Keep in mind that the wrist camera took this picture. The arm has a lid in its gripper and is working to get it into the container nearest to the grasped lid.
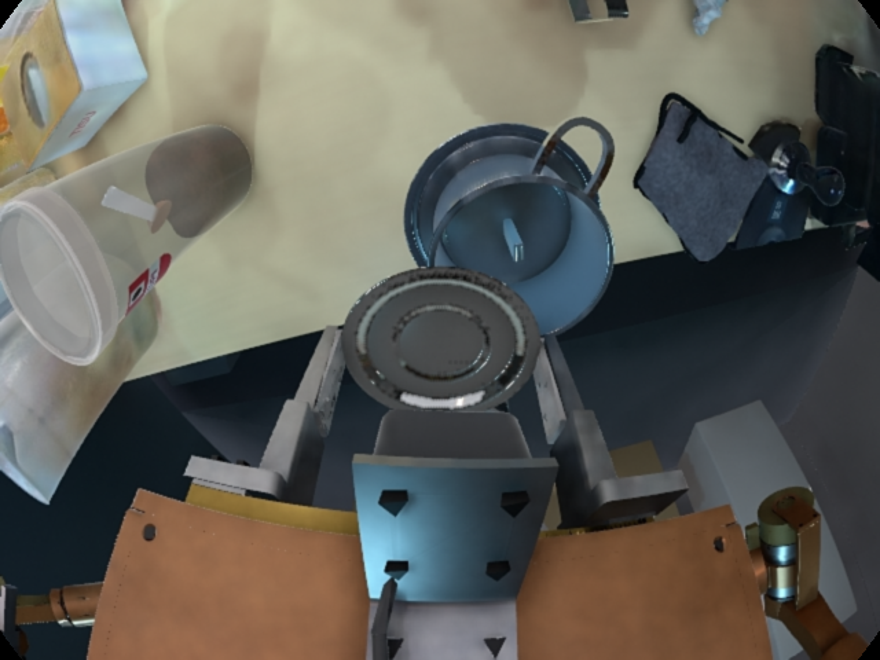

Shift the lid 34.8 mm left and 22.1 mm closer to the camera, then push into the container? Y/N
No. That move goes the wrong way. Shift the lid 34.8 mm right and 22.1 mm closer to the camera. Then guide it straight in.

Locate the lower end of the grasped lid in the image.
(440, 343)

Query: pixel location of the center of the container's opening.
(524, 269)

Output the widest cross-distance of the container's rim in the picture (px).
176

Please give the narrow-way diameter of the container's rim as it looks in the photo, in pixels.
154

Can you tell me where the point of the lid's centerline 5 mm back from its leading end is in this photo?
(440, 352)

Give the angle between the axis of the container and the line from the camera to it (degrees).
30.8

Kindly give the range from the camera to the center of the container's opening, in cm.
13.4 cm

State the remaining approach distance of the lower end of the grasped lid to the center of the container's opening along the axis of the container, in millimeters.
7.2 mm

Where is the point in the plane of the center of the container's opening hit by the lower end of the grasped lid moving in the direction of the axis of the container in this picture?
(441, 331)
